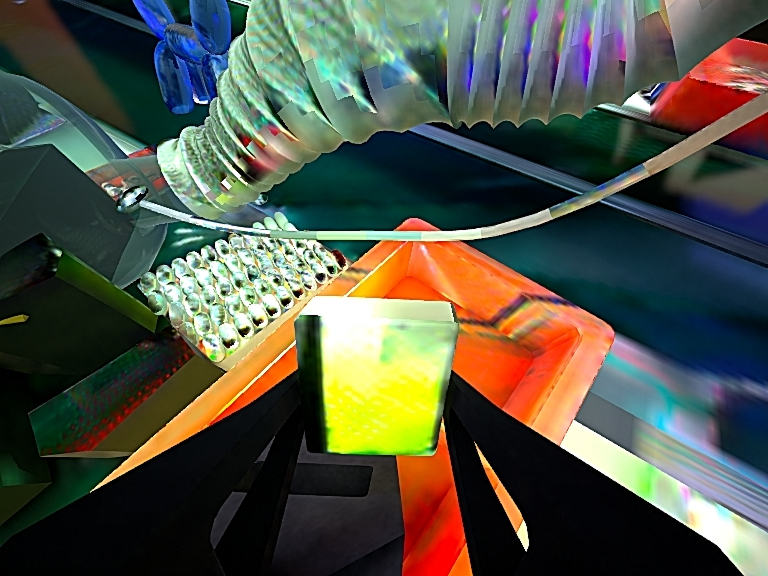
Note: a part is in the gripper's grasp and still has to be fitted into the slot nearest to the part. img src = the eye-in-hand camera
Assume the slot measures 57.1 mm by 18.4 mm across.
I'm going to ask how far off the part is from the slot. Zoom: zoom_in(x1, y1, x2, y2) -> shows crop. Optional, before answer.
zoom_in(120, 150, 530, 560)
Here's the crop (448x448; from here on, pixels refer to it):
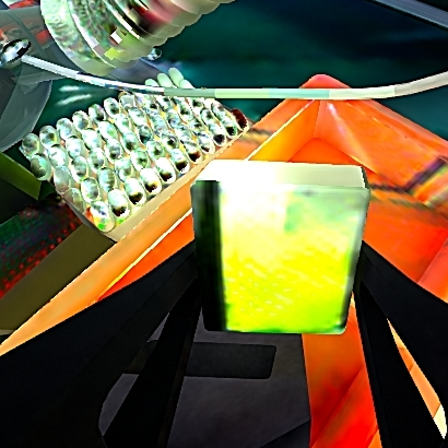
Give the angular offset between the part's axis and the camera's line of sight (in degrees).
37°
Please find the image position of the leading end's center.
[278, 314]
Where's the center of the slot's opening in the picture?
[205, 358]
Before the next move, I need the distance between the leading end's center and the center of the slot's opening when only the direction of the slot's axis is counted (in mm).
20 mm
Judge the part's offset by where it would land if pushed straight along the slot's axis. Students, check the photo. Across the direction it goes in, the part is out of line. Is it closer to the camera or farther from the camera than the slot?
Closer
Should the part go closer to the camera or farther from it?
Farther
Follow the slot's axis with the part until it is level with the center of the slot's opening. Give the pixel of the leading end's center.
[274, 363]
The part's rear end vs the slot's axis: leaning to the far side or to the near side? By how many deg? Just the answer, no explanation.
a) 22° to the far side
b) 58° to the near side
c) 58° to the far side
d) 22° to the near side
d
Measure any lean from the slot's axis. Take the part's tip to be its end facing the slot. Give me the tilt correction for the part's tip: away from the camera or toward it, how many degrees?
Toward the camera, 22°
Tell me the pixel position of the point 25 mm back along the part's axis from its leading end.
[281, 267]
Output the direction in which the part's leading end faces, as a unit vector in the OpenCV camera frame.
[-0.06, 0.91, 0.40]
